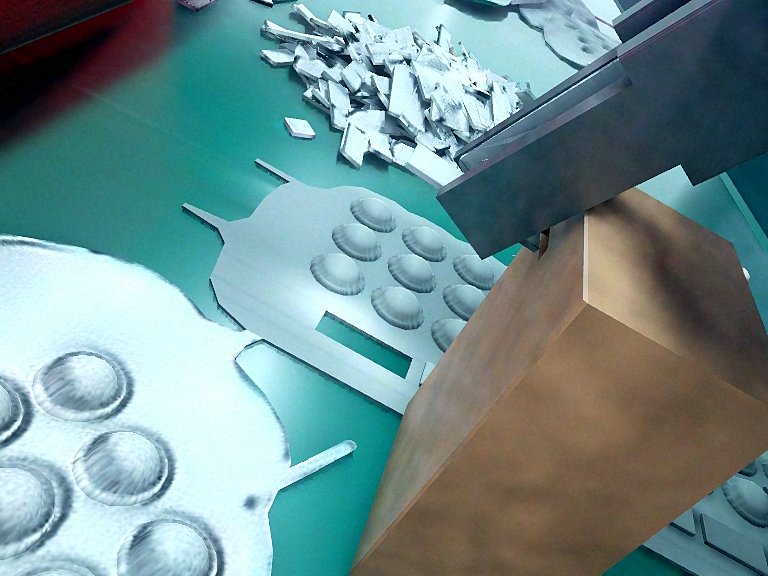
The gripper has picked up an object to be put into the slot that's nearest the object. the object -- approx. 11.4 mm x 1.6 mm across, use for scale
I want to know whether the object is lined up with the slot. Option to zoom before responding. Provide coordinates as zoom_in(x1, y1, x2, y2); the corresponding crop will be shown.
zoom_in(400, 100, 610, 310)
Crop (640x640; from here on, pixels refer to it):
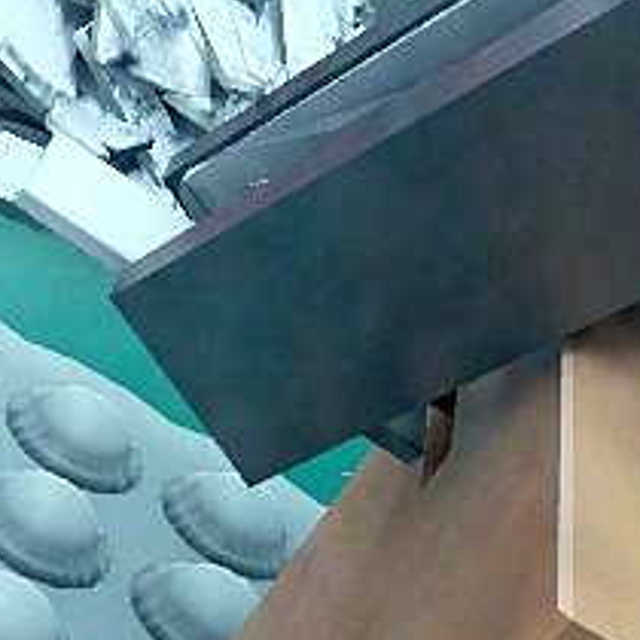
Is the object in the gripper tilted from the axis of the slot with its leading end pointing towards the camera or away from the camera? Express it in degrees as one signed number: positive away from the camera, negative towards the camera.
3
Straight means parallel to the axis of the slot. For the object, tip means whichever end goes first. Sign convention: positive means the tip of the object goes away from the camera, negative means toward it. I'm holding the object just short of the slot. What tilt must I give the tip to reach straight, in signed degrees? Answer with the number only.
-3
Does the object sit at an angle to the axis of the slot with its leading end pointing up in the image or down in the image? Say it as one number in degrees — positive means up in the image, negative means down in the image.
-4
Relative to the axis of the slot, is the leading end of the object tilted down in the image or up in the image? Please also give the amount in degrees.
Down, 4 degrees
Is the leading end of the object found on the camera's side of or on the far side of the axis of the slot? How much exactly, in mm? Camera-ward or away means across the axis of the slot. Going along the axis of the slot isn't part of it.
Camera's side, 0.6 mm
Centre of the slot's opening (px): [440, 426]
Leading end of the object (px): [422, 423]
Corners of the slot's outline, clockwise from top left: [460, 363], [450, 452], [419, 493], [431, 402]
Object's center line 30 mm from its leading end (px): [60, 182]
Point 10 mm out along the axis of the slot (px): [316, 355]
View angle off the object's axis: 76 degrees
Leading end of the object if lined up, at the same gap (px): [424, 417]
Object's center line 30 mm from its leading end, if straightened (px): [44, 208]
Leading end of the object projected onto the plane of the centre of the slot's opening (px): [438, 433]
